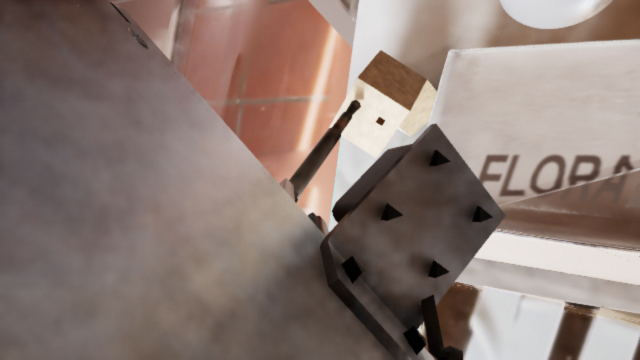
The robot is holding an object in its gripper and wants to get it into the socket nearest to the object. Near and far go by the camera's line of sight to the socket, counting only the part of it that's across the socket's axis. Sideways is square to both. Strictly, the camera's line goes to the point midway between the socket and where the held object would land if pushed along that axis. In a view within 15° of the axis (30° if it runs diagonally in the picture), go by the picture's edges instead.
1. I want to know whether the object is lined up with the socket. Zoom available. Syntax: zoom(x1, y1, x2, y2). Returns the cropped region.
zoom(300, 40, 400, 140)
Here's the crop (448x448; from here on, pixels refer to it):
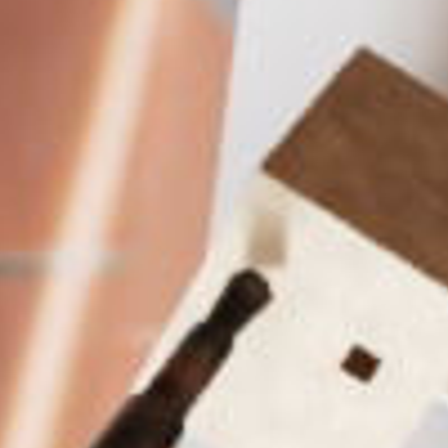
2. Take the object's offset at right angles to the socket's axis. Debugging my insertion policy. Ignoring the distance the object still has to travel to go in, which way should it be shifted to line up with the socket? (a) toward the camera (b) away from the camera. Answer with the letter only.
b
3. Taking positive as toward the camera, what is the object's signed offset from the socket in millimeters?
+4 mm
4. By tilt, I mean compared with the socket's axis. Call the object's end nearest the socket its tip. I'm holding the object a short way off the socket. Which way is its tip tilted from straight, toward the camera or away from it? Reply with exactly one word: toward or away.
away
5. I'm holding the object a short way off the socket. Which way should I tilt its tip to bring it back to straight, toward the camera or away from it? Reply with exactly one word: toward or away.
toward
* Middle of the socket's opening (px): (248,292)
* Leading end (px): (248,289)
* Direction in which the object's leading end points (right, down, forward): [0.32, -0.49, 0.81]
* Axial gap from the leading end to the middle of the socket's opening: 6 mm
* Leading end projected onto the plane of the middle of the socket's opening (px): (260,273)
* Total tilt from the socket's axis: 5°
